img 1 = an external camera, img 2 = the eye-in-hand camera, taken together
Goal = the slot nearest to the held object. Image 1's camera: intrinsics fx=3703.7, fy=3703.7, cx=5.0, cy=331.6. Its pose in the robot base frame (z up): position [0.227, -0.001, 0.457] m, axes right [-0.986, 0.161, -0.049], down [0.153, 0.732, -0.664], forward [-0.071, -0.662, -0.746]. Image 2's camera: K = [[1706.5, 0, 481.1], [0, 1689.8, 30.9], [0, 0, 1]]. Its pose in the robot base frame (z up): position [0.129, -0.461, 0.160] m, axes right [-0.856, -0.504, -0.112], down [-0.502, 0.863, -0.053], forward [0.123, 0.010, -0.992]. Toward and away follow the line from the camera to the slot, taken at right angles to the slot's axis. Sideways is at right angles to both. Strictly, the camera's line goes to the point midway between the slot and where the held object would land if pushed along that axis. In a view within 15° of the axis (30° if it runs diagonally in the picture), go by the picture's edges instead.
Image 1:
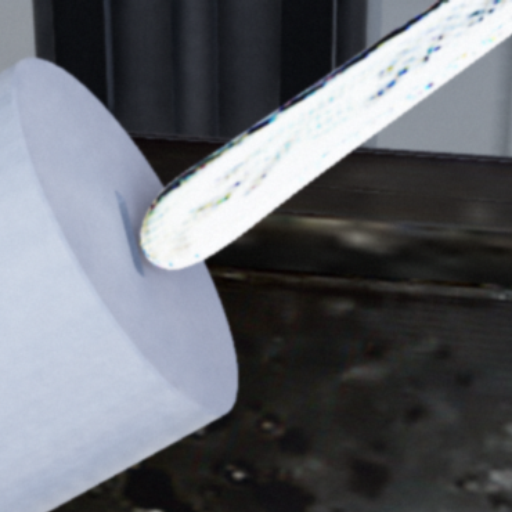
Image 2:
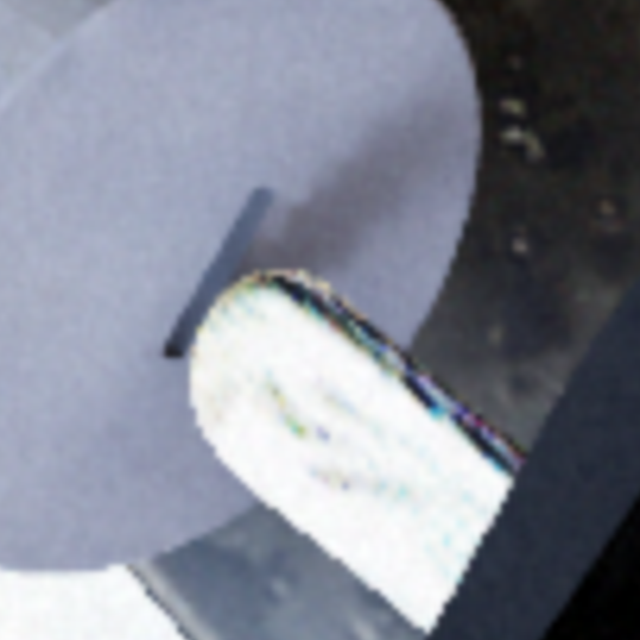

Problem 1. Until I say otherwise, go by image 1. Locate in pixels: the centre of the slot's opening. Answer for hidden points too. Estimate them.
(129, 233)
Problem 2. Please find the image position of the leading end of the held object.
(143, 250)
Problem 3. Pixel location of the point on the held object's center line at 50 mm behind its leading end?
(381, 86)
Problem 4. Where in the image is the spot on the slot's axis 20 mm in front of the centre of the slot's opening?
(229, 176)
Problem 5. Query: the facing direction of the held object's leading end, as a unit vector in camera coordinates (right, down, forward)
[-0.77, 0.53, 0.36]
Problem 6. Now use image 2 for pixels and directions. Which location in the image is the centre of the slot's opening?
(219, 272)
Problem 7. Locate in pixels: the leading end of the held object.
(212, 317)
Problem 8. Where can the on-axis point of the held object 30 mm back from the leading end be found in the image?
(403, 482)
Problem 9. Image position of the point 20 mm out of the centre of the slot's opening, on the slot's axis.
(350, 382)
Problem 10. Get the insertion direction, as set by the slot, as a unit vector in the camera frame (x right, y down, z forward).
[-0.68, -0.40, 0.61]
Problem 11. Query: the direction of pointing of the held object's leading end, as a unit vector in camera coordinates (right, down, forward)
[-0.64, -0.35, 0.68]
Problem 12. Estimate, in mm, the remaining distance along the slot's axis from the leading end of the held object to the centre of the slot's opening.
1.2 mm
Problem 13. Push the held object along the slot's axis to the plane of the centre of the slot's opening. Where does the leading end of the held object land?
(205, 311)
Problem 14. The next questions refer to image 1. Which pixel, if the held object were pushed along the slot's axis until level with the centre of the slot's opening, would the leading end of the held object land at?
(137, 254)
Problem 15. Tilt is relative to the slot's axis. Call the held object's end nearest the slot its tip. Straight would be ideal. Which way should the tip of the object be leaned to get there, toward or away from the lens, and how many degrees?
Toward the lens, 2°
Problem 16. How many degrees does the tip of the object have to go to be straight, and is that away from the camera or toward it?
2°, toward the camera
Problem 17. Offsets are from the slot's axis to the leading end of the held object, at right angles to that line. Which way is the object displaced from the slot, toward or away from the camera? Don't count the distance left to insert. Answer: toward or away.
toward
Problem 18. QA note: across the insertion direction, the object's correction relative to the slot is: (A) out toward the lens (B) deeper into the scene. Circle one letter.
B
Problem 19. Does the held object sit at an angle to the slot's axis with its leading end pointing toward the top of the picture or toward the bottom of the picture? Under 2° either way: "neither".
down
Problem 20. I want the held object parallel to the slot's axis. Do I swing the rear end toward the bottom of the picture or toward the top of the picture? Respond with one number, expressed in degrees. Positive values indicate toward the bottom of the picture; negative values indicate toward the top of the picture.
+5
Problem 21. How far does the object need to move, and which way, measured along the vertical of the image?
3.7 mm toward the top
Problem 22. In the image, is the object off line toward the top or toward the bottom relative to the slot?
Toward the bottom
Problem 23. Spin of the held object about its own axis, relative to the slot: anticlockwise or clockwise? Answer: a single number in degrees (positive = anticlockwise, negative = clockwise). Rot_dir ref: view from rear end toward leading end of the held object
0
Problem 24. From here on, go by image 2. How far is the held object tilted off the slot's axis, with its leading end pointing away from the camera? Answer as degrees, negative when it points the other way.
+5
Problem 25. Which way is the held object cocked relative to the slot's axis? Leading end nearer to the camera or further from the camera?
further
